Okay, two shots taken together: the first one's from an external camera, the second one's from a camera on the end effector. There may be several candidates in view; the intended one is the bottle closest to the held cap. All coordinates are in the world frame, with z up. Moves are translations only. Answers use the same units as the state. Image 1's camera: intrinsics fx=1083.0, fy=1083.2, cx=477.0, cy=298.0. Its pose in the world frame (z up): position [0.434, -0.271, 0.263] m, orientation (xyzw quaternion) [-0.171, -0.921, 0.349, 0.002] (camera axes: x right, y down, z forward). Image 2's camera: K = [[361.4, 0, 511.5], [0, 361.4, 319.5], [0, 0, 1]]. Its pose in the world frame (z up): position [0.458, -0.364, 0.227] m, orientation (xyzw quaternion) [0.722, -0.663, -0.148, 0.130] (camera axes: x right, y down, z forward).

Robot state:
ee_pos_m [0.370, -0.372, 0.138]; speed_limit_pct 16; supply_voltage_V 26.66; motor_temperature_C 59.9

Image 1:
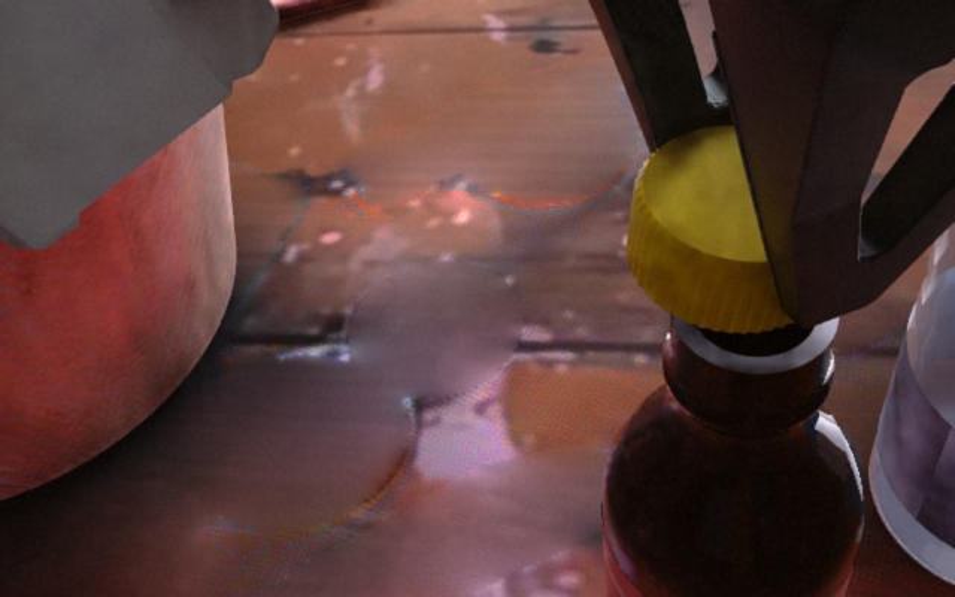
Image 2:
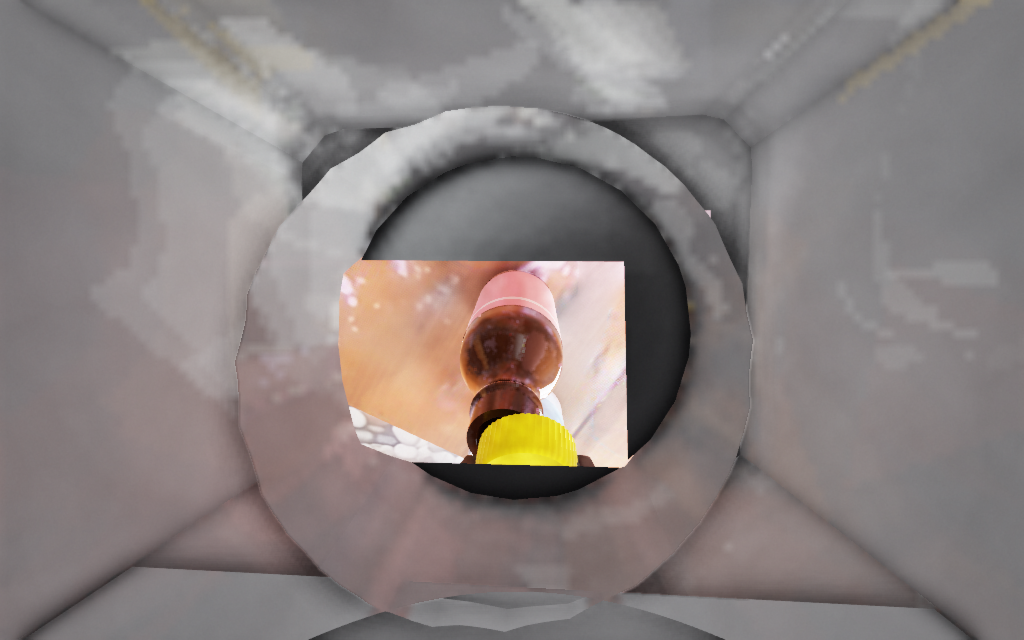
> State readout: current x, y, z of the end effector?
[0.370, -0.372, 0.138]

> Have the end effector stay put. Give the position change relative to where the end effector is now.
[0.000, 0.000, 0.000]
